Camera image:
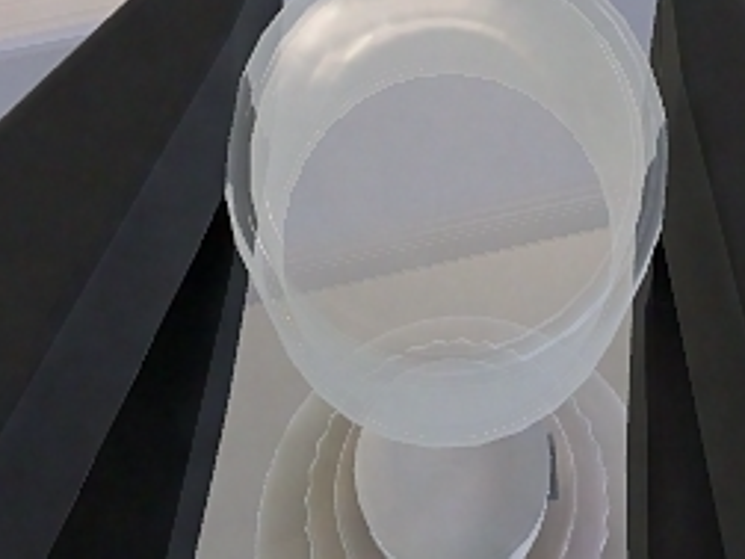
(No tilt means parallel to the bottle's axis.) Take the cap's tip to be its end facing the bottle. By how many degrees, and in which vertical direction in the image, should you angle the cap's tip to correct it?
2° down
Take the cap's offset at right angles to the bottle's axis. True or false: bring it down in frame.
True
